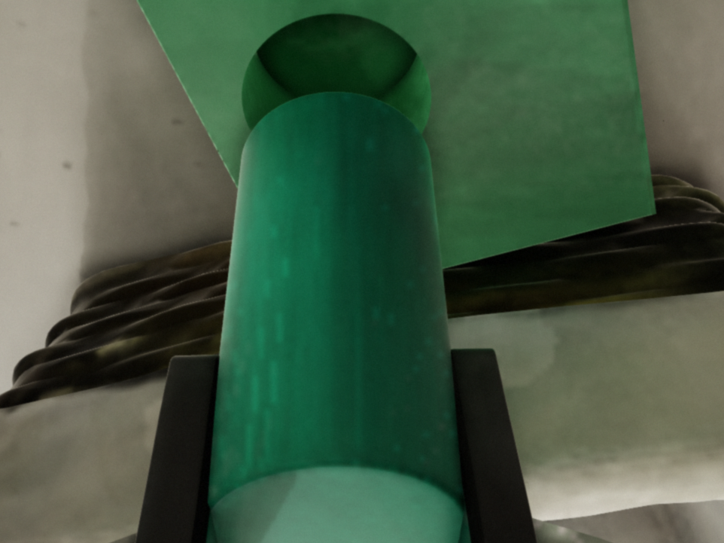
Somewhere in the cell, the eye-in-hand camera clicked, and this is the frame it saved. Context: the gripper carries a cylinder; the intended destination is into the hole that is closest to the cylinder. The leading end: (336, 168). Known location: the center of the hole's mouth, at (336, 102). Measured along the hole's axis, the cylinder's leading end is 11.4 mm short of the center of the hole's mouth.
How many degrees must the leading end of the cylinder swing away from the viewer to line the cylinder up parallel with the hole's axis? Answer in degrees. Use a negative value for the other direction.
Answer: 5.1

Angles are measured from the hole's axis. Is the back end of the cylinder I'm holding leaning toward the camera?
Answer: No.

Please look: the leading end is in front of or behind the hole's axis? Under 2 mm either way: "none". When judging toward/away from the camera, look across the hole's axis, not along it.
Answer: Behind

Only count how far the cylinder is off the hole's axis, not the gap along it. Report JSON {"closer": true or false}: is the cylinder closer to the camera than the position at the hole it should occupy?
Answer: {"closer": false}

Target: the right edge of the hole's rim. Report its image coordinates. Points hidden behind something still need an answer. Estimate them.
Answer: (431, 103)

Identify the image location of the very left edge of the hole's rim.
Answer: (241, 101)

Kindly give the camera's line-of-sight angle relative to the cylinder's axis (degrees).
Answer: 40.3°

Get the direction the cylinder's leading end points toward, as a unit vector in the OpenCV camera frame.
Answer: [-0.03, -0.74, 0.67]

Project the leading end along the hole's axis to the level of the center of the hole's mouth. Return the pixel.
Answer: (336, 127)

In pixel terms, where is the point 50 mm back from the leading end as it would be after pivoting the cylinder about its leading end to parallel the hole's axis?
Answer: (335, 430)

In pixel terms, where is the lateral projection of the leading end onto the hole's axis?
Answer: (336, 143)
